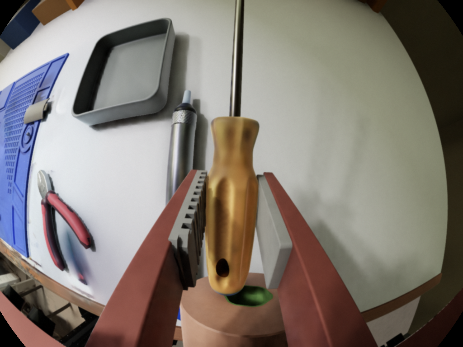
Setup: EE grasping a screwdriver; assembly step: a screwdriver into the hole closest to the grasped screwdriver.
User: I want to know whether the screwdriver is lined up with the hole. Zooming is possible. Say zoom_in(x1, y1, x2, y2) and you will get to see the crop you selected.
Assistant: zoom_in(90, 110, 320, 340)
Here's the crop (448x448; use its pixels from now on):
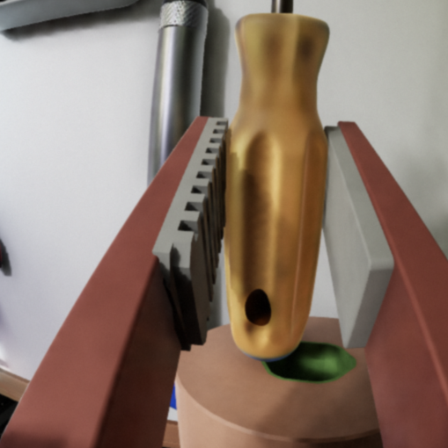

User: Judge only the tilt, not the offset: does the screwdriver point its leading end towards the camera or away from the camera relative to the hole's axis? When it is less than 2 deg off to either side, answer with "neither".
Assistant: Away

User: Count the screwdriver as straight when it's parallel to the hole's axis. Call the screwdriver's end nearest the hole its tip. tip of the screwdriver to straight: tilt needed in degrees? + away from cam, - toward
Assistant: -17°

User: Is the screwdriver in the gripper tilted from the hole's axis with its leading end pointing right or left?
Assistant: Left

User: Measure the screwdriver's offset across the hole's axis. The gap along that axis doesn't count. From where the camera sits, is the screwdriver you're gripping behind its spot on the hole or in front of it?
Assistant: Behind

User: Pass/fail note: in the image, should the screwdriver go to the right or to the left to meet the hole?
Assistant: To the right
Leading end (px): (266, 347)
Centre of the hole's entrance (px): (307, 359)
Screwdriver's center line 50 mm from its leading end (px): (275, 155)
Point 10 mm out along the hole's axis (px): (309, 324)
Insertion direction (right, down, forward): [-0.03, 0.99, -0.16]
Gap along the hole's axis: 2.0 mm
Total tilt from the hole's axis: 17 deg
